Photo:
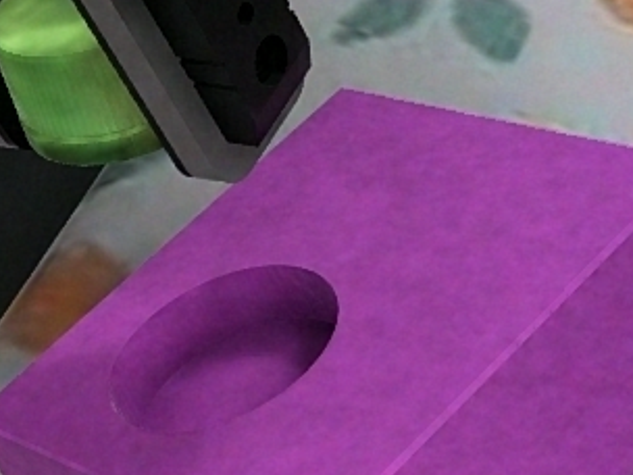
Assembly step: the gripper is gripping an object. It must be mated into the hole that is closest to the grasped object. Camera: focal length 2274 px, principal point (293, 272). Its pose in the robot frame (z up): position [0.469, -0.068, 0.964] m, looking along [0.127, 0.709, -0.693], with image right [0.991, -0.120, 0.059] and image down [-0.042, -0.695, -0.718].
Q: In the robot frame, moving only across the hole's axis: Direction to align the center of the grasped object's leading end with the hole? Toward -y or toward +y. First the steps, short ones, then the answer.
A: Move to the right ≈ -4.8 mm, along [0.90, 0.24, 0.36]
Move further from the camera ≈ -12.2 mm, along [-0.14, 0.95, -0.27]
y: -4.8 × 0.24 + -12.2 × 0.95 = -12.7 mm
Answer: -y
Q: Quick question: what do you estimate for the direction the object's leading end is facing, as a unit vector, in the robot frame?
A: [0.32, -0.18, -0.93]
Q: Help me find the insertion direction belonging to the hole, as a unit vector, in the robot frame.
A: [0.41, -0.20, -0.89]
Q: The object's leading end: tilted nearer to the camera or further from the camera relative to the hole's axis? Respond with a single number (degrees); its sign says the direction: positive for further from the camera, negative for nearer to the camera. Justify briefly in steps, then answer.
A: If it were straight, the object would be seen about 64° from end-on
It's seen about 62° from end-on
Its tail end leans 64 - 62 = 2° nearer to the camera, so its leading end points further from the camera
Answer: 2
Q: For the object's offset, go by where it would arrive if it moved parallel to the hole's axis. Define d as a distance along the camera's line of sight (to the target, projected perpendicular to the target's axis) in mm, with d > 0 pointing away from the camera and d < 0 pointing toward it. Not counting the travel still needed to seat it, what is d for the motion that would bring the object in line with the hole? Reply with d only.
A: -12.2
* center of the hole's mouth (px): (222, 345)
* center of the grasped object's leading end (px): (135, 99)
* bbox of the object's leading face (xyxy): [27, 36, 244, 166]
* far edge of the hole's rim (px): (193, 287)
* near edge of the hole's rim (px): (254, 409)
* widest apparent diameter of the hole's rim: 249 px
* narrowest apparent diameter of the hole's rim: 135 px
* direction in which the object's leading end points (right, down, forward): [0.28, 0.78, 0.56]
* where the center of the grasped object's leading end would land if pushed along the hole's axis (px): (231, 287)
